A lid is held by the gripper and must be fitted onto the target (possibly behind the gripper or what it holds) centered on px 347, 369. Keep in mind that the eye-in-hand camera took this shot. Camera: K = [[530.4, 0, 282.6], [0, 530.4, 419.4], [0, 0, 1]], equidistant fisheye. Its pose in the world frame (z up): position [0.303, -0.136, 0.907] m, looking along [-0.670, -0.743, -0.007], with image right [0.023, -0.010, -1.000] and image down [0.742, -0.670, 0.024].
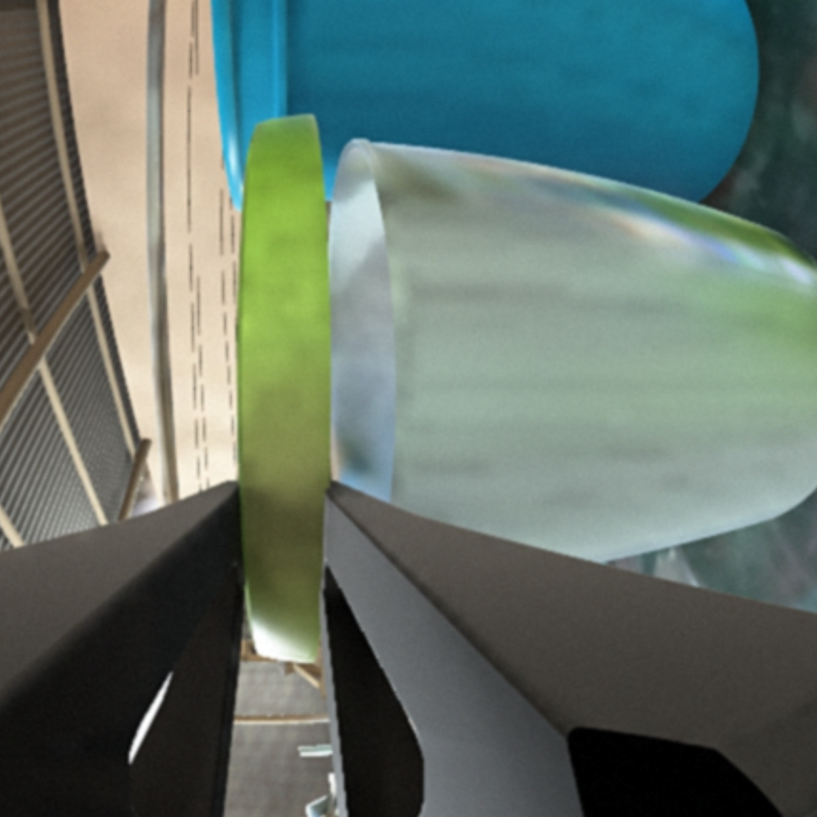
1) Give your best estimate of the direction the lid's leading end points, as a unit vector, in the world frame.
[0.02, -0.01, -1.00]
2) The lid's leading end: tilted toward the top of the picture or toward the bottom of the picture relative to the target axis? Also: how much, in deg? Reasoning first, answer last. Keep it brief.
Leading end at (308, 388)
10 mm back along its center line: (270, 388)
If it were straight, that would be at (270, 389)
The difference has a component of 0.8 px toward the top of the picture
At about 3.81 px/mm, that's 0.8 / 3.81 = 0.2 mm
Its rear end leans asin(0.2 / 10) = 1° that way, so its leading end points toward the bottom of the picture
=> down, 1°
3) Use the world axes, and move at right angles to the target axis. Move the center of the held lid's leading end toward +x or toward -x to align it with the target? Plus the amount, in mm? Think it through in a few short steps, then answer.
Move toward the bottom of the picture ≈ -5.1 mm, along [0.69, -0.72, 0.00]
Move further from the camera ≈ 19.6 mm, along [-0.72, -0.69, 0.00]
x: -5.1 × 0.69 + 19.6 × -0.72 = -17.6 mm
=> -x, 17.6 mm
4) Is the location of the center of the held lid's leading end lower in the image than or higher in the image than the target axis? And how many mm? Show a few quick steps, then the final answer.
Leading end at (308, 388), target at (347, 369)
Gap along the axis ≈ 13.1 mm
Pushed straight on, it lands at (357, 387)
Its miss has a component of 18.0 px toward the bottom of the picture
Scale that way ≈ 3.54 px/mm
Offset = 18.0 / 3.54 = 5.1 mm
=> lower, 5.1 mm
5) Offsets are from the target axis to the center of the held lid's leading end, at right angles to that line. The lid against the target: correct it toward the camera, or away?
away
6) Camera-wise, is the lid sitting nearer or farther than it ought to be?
nearer
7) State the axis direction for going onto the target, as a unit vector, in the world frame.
[0.00, 0.00, -1.00]
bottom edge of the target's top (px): (348, 584)
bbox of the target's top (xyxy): [326, 138, 397, 601]
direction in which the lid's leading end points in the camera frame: [1.00, 0.00, 0.00]
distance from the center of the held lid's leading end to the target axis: 20.3 mm
